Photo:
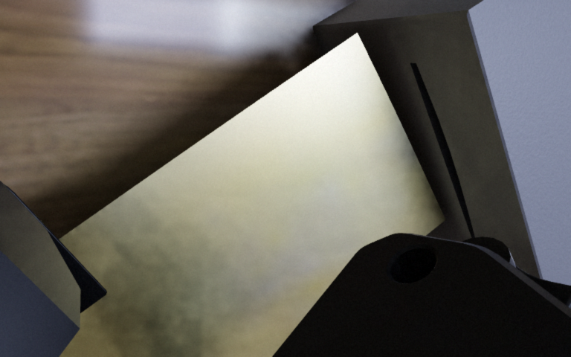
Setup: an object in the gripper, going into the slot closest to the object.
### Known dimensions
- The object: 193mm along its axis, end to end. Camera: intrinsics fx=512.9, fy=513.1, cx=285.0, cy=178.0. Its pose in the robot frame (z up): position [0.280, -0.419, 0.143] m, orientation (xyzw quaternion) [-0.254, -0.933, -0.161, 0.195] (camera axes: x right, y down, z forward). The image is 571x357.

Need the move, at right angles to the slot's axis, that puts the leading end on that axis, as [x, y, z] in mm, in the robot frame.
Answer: [0.0, 17.6, 10.0]

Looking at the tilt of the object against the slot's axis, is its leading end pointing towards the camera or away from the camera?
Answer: Towards

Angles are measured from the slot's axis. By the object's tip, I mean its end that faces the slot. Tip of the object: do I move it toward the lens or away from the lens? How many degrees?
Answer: Away from the lens, 8°

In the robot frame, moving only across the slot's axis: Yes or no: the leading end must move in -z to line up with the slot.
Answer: No

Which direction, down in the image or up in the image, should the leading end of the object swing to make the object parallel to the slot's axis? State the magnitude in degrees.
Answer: Down, 1°

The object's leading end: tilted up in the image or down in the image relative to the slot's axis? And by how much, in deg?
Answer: Up, 1°

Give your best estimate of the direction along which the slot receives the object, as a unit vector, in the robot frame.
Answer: [-1.00, 0.00, 0.00]
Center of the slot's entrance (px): [453, 173]
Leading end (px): [406, 135]
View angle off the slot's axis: 59°
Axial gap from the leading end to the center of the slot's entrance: 5.8 mm
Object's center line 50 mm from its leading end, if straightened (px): [293, 214]
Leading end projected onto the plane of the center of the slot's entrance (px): [418, 126]
